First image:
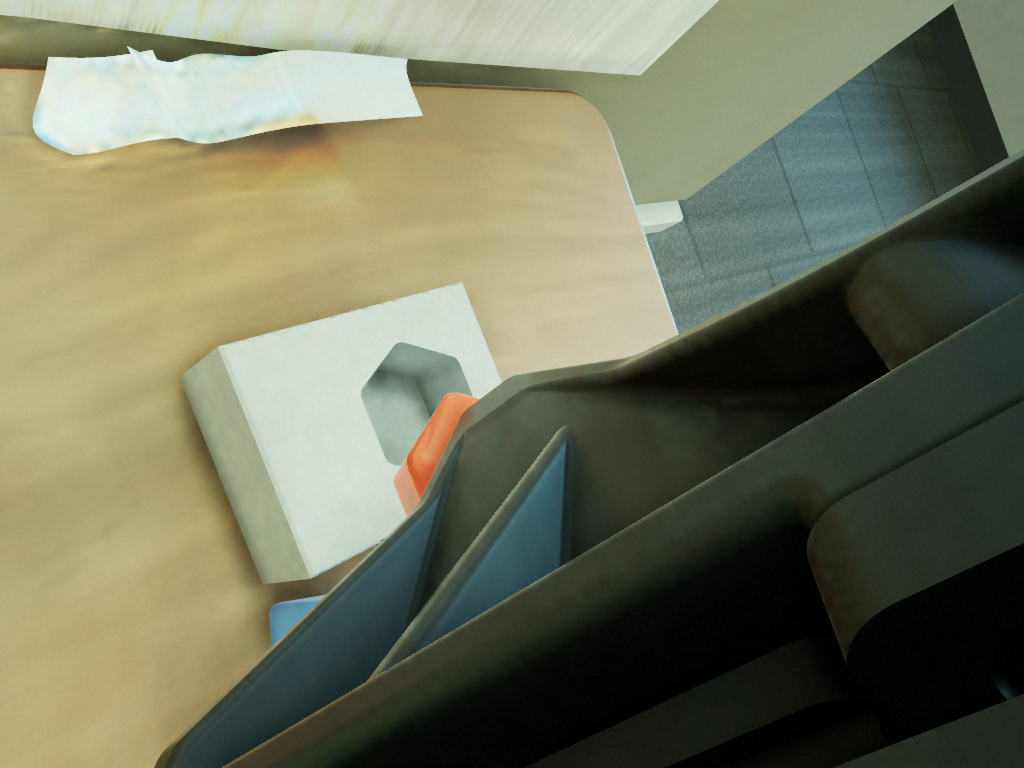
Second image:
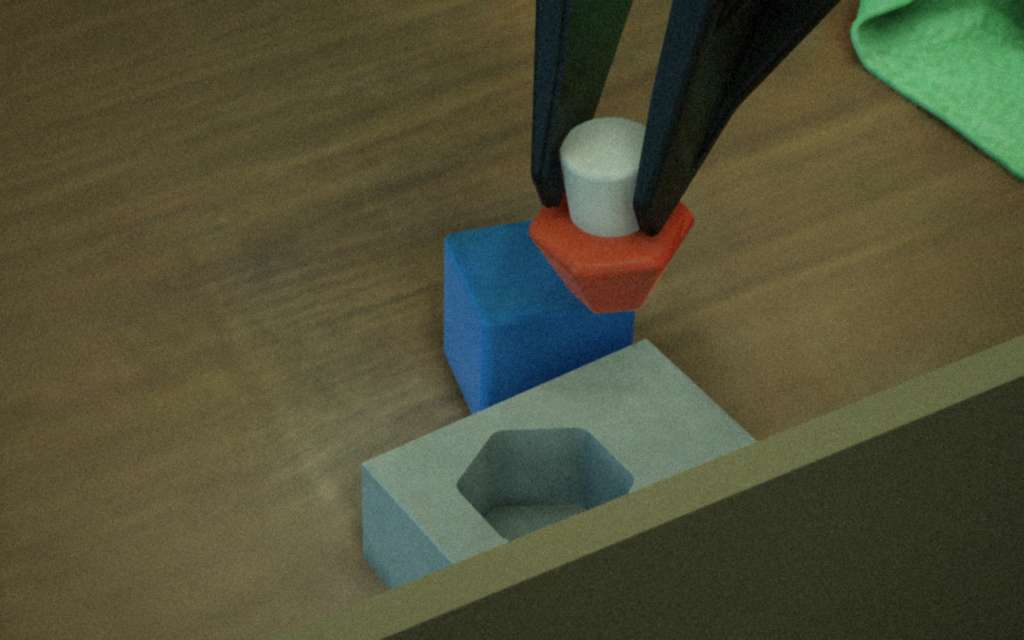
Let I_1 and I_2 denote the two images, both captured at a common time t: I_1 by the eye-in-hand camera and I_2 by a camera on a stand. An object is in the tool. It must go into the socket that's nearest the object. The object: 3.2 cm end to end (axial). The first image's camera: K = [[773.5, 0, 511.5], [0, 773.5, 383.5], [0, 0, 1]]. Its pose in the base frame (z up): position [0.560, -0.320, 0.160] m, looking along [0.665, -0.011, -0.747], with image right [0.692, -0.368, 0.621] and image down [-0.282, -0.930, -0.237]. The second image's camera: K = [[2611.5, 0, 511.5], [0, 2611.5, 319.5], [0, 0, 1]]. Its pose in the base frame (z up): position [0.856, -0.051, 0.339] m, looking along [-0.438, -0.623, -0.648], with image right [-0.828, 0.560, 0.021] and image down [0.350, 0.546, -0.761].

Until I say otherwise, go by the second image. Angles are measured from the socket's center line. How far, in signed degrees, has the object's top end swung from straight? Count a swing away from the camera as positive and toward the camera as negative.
-2°

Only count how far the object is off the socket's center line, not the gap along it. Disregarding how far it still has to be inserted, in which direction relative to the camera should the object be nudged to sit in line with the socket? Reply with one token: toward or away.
toward

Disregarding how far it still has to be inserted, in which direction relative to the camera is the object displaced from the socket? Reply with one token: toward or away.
away

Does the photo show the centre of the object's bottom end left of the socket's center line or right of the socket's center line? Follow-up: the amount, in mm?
right, 10.2 mm

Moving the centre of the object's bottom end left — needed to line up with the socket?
yes

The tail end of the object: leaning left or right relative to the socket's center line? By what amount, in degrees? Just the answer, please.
left, 4°

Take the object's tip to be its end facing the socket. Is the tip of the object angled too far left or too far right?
Too far right
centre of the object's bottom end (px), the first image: (428, 487)
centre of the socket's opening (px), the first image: (424, 407)
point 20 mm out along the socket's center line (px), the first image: (477, 386)
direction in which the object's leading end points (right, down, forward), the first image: [-0.67, 0.24, 0.70]
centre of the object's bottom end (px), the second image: (613, 287)
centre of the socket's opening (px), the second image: (545, 482)
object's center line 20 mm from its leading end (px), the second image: (610, 200)
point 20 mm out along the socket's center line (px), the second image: (548, 398)
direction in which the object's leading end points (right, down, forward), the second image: [0.05, 0.74, 0.67]
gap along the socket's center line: 24.9 mm
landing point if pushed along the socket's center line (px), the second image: (607, 392)
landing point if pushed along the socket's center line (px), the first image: (361, 504)
